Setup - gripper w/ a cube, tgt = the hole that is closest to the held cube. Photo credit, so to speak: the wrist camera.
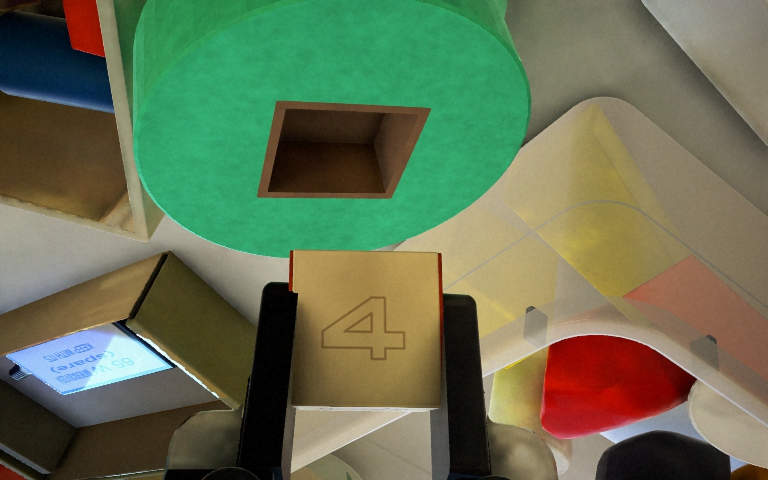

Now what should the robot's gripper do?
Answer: Tilt the cube's tail end 11.9° right and 17.4° toward the camera, pivoting on its leading end. Twist it 14.1° clockwise, as seen from its tail end. Shift the cube 8.1 mm away from the camera. Then push it straight in.

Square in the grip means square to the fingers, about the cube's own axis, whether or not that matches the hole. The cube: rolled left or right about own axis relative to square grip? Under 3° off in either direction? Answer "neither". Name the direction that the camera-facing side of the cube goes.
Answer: neither

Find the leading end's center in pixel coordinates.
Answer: (364, 266)

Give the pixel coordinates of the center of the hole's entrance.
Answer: (340, 154)

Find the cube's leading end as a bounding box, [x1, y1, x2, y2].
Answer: [288, 248, 441, 280]

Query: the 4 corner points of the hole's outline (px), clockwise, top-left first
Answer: (285, 108), (419, 114), (385, 193), (267, 192)

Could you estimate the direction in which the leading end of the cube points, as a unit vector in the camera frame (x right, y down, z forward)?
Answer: [0.01, -0.97, 0.25]

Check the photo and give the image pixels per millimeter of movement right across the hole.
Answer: 4.0

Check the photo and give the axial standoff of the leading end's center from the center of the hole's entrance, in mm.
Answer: 37.4

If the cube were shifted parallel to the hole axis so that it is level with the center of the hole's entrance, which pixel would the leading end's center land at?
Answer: (338, 133)

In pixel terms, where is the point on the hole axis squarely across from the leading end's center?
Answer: (365, 284)

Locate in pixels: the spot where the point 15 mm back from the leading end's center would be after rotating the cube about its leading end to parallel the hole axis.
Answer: (376, 329)

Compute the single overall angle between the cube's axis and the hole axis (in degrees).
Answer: 21.0
